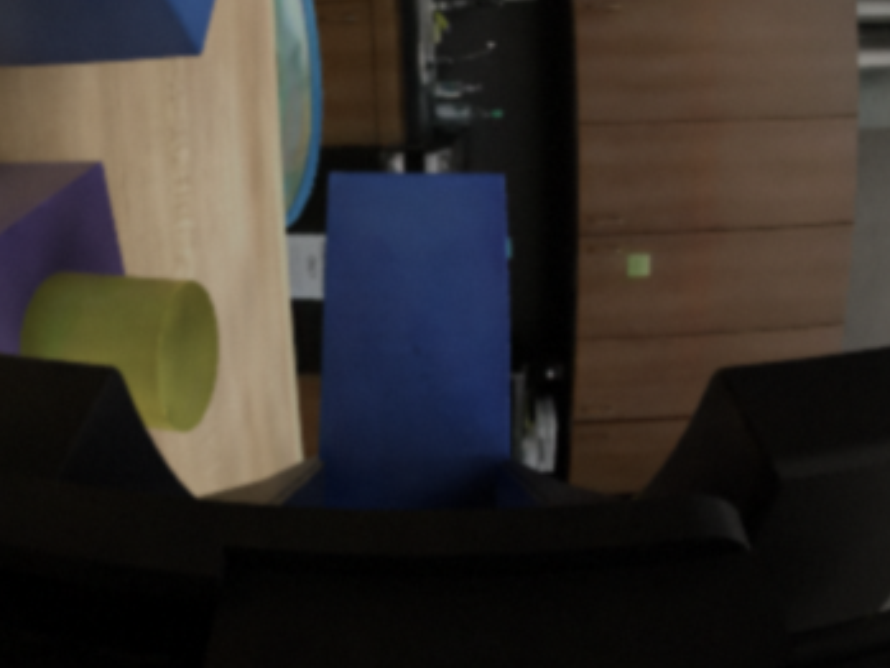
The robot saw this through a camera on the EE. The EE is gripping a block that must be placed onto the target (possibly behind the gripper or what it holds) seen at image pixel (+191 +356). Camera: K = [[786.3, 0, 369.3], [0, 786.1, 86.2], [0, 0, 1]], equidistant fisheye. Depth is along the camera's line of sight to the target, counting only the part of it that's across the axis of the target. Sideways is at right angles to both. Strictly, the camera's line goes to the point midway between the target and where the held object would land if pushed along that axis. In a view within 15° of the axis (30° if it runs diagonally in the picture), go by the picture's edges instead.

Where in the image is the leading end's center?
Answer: (337, 365)

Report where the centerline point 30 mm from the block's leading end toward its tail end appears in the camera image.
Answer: (463, 366)

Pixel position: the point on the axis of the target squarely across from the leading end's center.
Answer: (332, 365)

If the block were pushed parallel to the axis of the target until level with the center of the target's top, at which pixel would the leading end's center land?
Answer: (198, 356)

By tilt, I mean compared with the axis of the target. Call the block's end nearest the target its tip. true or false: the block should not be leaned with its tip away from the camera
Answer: false

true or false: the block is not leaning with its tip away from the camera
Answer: true
